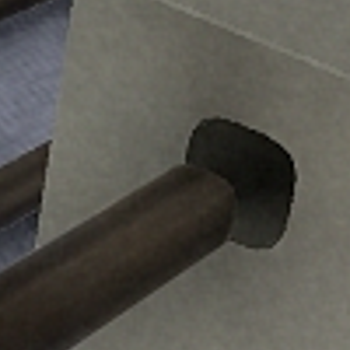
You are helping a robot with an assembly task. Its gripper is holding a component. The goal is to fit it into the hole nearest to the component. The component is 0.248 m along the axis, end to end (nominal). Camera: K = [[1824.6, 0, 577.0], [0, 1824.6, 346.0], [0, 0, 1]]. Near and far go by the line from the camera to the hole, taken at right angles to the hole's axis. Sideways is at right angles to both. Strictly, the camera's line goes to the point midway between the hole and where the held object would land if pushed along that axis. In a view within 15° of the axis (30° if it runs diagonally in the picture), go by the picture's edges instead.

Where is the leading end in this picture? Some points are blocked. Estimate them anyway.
(205, 201)
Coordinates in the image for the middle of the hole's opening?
(237, 184)
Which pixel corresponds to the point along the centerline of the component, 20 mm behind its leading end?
(52, 300)
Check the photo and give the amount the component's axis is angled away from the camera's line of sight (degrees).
39 degrees
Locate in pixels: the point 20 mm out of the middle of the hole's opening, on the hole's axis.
(89, 260)
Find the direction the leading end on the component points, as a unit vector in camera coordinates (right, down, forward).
[0.37, -0.41, 0.83]
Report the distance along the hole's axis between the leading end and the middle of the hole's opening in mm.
1.3 mm
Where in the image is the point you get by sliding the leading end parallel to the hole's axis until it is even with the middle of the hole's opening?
(214, 197)
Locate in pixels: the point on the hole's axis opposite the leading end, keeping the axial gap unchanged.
(228, 188)
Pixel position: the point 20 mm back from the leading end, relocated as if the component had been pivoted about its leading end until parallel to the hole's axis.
(53, 280)
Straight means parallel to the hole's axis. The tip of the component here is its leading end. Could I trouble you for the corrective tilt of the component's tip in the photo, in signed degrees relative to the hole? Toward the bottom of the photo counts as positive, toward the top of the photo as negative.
+3°
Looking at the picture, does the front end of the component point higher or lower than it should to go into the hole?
higher
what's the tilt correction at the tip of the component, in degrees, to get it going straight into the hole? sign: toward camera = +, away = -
-3°
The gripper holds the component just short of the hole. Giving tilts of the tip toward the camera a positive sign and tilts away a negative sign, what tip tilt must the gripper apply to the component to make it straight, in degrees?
-3°
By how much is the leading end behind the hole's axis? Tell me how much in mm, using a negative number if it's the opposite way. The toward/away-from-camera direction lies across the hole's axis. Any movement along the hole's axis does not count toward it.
2.6
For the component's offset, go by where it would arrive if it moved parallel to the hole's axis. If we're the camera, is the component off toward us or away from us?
away from us
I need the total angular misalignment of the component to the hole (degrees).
4 degrees
